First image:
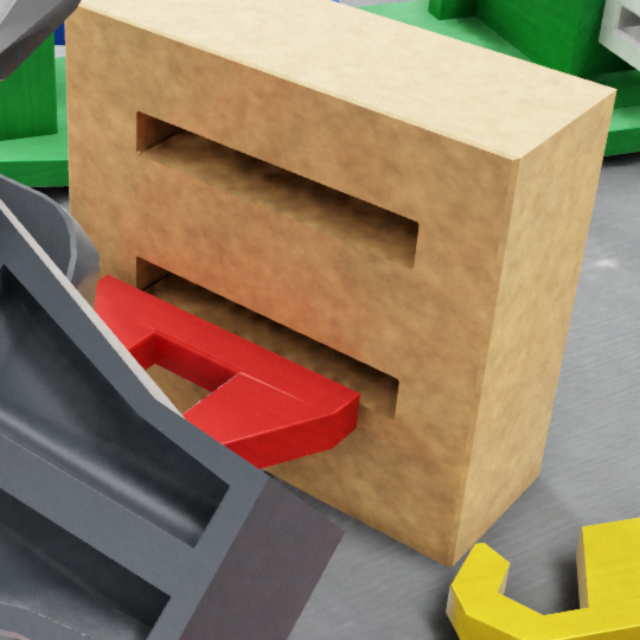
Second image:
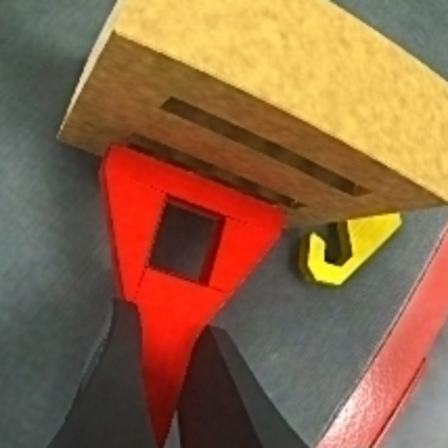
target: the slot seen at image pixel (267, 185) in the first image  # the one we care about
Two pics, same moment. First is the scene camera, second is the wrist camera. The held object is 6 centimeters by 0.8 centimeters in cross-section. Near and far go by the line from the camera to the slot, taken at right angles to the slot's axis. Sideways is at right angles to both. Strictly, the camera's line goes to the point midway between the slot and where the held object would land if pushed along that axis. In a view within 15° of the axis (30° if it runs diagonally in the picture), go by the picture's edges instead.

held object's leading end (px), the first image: (226, 346)
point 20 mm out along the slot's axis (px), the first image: (193, 229)
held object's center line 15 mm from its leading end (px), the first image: (174, 382)
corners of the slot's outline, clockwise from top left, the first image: (136, 110), (419, 222), (413, 270), (136, 153)
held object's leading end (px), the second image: (200, 179)
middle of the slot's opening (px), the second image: (274, 151)
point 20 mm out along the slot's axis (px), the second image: (255, 226)
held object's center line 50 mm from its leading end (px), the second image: (154, 338)
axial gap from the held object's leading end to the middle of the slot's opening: 3.4 mm
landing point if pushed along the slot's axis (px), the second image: (203, 169)
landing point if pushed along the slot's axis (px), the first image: (237, 339)

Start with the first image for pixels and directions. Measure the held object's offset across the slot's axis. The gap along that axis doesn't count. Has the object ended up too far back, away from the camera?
Yes

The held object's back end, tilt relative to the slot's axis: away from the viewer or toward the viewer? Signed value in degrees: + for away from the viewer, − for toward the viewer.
0

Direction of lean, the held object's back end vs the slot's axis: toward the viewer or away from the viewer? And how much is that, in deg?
0 degrees

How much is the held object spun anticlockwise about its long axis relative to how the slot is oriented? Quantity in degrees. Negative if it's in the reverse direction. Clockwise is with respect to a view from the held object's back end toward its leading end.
1

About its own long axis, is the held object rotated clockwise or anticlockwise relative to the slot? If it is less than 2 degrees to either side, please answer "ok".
ok

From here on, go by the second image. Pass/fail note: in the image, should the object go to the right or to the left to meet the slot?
To the right

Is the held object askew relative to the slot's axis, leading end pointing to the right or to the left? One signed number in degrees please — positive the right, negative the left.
0
